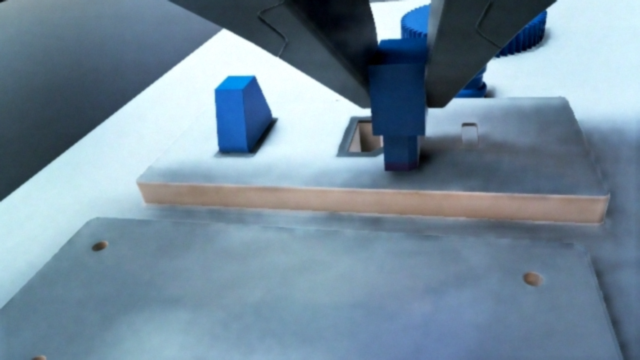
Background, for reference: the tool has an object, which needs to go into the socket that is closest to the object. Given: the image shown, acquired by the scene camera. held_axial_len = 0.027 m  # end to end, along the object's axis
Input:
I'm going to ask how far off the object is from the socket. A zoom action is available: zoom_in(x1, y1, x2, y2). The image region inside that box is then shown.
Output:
zoom_in(270, 0, 570, 300)
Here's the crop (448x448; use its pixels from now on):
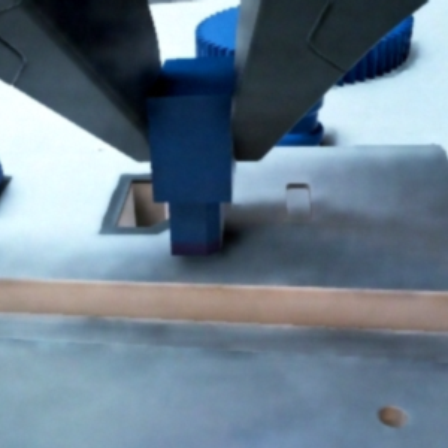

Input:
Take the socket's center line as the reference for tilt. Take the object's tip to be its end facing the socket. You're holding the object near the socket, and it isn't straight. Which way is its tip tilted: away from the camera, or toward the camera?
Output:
toward

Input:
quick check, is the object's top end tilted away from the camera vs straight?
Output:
yes

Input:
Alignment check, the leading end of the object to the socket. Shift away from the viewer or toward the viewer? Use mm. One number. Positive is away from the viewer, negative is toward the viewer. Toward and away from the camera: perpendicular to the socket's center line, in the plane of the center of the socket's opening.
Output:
14.2

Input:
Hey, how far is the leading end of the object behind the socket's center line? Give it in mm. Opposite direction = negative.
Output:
-14.2

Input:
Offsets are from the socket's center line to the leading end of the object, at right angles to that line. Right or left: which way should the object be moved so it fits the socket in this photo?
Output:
left

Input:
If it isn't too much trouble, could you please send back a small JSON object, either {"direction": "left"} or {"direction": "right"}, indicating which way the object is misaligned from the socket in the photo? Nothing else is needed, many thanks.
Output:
{"direction": "right"}

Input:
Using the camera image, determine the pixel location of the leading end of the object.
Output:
(199, 231)

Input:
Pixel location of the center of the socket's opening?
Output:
(149, 202)

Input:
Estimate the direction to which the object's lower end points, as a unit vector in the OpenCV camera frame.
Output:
[0.12, 0.86, 0.50]

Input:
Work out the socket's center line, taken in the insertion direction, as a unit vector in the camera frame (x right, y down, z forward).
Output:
[0.13, 0.82, 0.55]

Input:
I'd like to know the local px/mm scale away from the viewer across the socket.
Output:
2.6

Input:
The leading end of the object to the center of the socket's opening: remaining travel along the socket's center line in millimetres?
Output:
1.4 mm

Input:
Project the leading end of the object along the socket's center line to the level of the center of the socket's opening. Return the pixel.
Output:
(200, 238)
